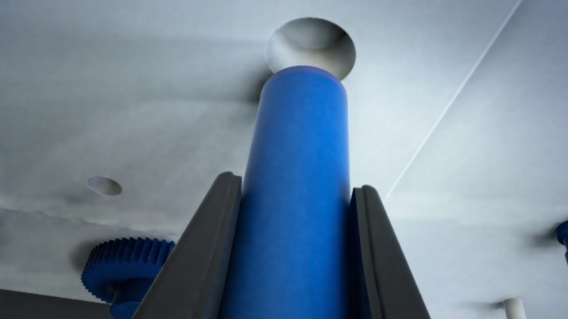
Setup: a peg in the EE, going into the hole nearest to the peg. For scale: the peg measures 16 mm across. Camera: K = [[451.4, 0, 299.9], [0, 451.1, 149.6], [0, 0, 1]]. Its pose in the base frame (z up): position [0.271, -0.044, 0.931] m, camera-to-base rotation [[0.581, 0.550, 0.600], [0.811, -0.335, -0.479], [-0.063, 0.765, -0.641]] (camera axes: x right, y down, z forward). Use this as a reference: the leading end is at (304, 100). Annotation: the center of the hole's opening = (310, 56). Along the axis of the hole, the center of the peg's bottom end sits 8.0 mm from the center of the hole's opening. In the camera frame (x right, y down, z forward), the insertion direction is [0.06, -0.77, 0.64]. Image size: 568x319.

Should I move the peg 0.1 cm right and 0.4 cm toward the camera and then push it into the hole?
Not yet. Swing the peg's rear end 6° away from the camera, pivoting on its leading end. Then make that move, and push it straight in.
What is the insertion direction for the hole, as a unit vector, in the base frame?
[0.00, 0.00, -1.00]
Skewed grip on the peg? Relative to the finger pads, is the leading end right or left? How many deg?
right, 1°
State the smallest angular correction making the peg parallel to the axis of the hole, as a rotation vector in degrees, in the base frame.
[4, 5, 0]
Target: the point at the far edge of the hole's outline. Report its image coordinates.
(307, 89)
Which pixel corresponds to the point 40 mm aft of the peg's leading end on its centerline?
(286, 304)
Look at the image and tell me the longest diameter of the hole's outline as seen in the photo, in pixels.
89 px
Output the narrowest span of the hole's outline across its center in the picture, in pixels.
71 px
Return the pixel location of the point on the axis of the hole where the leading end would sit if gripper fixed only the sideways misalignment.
(308, 85)
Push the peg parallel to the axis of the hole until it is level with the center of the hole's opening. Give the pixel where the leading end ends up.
(306, 72)
